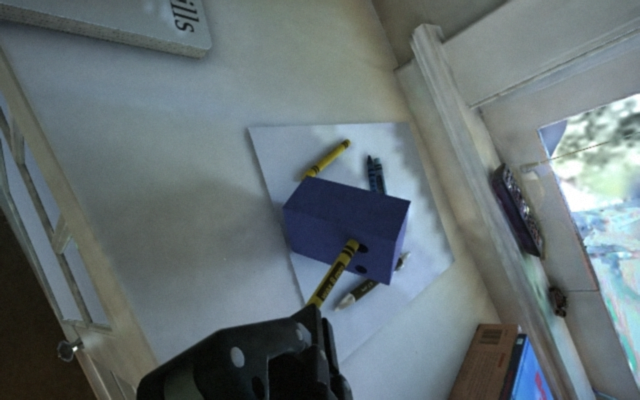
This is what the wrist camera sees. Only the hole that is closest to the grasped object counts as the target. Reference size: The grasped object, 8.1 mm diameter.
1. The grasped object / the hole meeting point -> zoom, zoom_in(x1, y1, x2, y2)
zoom_in(300, 200, 400, 300)
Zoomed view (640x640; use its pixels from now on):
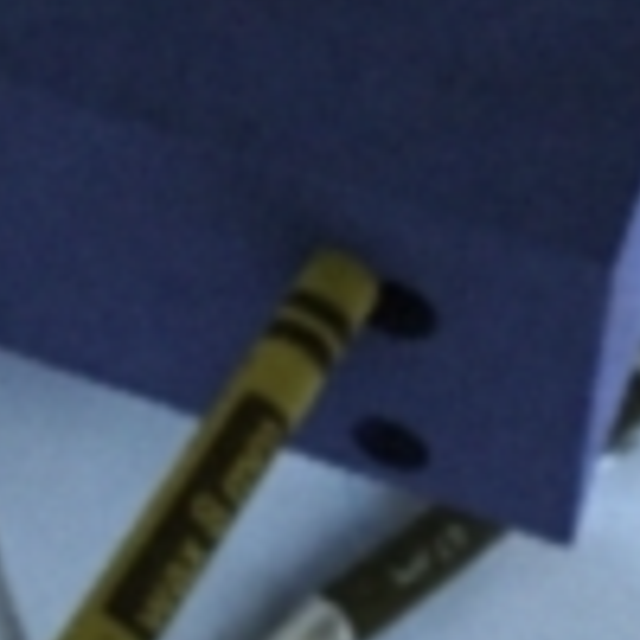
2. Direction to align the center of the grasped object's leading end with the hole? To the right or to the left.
right
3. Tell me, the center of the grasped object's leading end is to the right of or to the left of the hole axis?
left
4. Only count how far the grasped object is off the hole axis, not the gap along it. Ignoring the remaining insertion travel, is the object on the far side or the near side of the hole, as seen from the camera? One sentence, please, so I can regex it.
It is on the near side.
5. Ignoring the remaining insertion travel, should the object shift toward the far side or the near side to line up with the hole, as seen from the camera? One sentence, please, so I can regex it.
It should shift toward the far side.
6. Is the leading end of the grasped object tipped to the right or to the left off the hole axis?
right
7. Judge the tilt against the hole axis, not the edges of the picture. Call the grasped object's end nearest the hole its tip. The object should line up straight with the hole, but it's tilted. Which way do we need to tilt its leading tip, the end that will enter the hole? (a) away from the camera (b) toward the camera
a
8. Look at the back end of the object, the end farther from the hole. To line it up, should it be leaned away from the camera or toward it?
Toward it
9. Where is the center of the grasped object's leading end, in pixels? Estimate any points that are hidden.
(346, 274)
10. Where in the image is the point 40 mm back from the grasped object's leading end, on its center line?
(153, 570)
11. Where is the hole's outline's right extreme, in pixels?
(436, 329)
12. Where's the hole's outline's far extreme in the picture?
(383, 332)
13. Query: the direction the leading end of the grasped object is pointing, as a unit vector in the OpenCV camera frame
[0.53, -0.65, 0.54]
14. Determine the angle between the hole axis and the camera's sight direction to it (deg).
55°
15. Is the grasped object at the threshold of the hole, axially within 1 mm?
yes
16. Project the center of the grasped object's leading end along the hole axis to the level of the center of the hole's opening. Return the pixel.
(349, 269)
